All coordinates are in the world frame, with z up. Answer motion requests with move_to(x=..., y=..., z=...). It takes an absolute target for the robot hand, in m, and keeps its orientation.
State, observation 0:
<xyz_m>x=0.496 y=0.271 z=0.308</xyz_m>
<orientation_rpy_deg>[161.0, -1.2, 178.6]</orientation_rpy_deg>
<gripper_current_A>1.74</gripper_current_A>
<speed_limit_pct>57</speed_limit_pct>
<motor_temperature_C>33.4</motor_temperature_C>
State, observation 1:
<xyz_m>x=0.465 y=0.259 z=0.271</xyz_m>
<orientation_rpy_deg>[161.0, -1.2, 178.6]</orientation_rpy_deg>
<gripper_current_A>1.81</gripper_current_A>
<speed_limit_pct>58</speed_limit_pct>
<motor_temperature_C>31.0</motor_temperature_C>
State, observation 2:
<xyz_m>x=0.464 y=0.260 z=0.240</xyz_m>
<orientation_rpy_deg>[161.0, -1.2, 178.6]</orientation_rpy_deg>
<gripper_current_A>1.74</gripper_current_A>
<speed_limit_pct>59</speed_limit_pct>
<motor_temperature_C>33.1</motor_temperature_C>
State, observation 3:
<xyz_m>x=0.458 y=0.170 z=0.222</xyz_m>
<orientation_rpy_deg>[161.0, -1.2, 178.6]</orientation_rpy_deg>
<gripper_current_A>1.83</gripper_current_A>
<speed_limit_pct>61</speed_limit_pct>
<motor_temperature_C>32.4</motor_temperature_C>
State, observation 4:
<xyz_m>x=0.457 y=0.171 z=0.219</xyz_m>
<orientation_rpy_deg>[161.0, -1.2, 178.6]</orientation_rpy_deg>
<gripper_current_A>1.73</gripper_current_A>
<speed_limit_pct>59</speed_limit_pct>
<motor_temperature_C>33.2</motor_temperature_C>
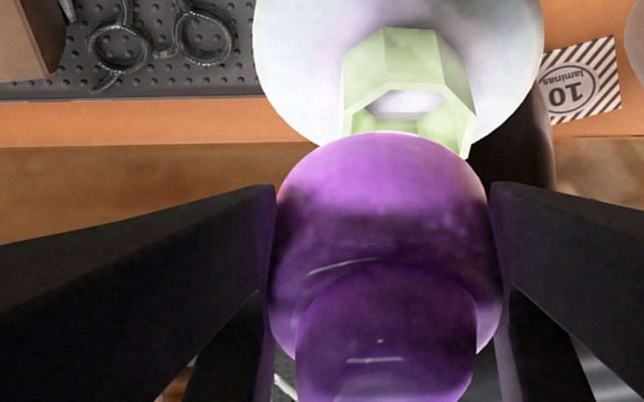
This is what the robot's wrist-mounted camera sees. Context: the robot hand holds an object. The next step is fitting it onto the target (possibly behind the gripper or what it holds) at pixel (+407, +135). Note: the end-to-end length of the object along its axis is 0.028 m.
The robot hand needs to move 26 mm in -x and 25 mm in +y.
move_to(x=0.431, y=0.196, z=0.219)
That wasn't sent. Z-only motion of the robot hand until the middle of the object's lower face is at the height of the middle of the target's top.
move_to(x=0.457, y=0.171, z=0.199)
